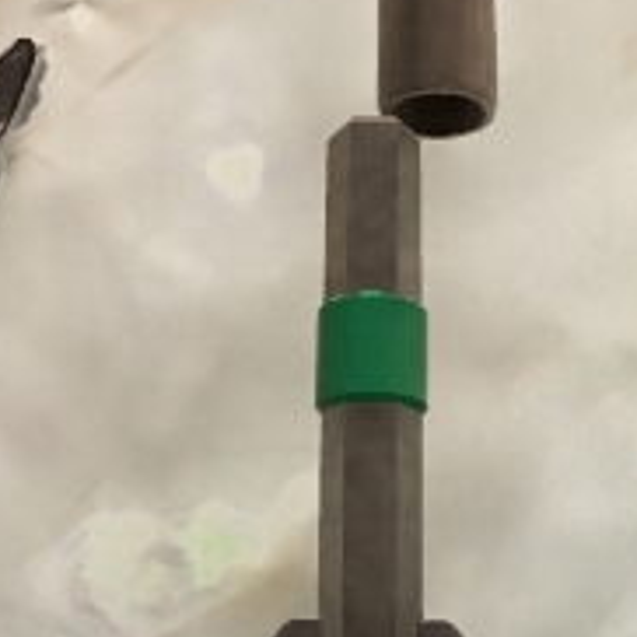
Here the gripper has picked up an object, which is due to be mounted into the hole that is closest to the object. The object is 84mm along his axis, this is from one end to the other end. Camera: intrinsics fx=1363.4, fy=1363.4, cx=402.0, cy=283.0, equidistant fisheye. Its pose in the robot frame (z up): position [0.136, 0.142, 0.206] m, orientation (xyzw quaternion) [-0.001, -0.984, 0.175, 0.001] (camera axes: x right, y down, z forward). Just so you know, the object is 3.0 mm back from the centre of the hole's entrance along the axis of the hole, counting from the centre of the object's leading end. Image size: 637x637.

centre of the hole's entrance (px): (438, 115)
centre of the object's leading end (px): (374, 133)
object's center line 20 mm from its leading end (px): (372, 325)
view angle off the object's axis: 62.2°
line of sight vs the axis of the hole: 63.6°
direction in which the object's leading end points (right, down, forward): [0.00, -0.93, 0.37]
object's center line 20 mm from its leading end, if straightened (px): (373, 327)
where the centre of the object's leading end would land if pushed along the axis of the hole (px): (374, 106)
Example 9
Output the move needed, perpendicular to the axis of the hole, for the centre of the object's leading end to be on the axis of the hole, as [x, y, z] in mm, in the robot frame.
[-6.4, 0.0, -2.0]
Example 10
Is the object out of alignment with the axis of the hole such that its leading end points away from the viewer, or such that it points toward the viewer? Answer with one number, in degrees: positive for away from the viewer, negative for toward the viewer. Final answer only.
+2.2
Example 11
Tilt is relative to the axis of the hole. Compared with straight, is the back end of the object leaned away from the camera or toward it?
Toward the camera
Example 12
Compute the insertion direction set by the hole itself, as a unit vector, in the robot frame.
[0.00, -1.00, 0.02]
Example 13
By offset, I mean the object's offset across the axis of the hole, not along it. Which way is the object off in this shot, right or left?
It's off to the left.
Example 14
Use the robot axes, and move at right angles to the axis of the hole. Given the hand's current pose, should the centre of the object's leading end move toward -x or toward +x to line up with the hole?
-x
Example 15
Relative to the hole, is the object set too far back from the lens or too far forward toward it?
Too far forward toward the lens, 2.1 mm.
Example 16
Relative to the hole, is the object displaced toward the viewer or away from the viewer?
Toward the viewer
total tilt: 2.2°
